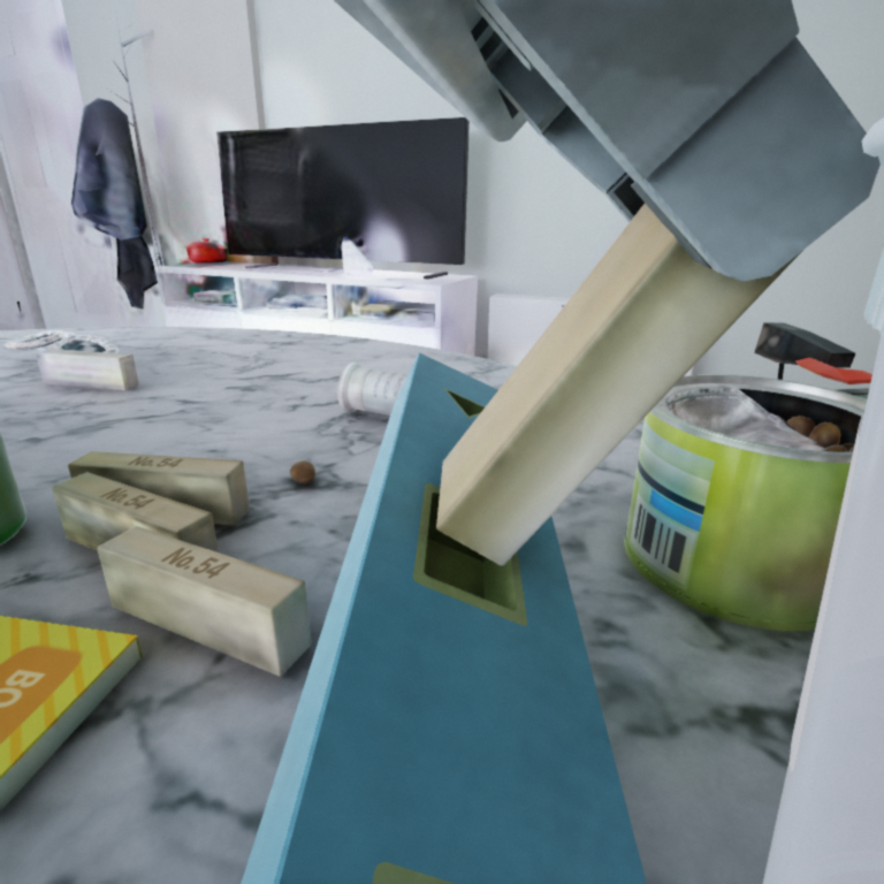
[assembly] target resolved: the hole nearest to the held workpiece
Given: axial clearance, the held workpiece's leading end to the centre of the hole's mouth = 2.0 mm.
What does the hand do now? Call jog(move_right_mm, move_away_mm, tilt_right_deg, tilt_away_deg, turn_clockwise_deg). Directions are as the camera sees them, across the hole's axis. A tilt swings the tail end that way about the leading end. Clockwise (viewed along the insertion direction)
jog(3.7, -8.0, -9, 0, 1)
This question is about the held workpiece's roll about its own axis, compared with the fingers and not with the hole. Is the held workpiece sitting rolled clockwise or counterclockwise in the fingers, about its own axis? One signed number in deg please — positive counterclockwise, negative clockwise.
+9
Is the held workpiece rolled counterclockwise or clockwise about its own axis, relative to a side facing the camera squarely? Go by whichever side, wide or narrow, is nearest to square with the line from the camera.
counterclockwise
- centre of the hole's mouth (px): (470, 545)
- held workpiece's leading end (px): (469, 511)
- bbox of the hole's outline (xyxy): [423, 491, 517, 612]
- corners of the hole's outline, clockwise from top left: (432, 491), (506, 523), (517, 612), (423, 574)
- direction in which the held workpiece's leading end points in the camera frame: [-0.55, 0.72, 0.42]
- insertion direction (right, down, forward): [-0.43, 0.81, 0.40]
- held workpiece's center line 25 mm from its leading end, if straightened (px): (529, 409)
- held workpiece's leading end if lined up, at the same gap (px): (475, 538)
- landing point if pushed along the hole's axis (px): (465, 518)
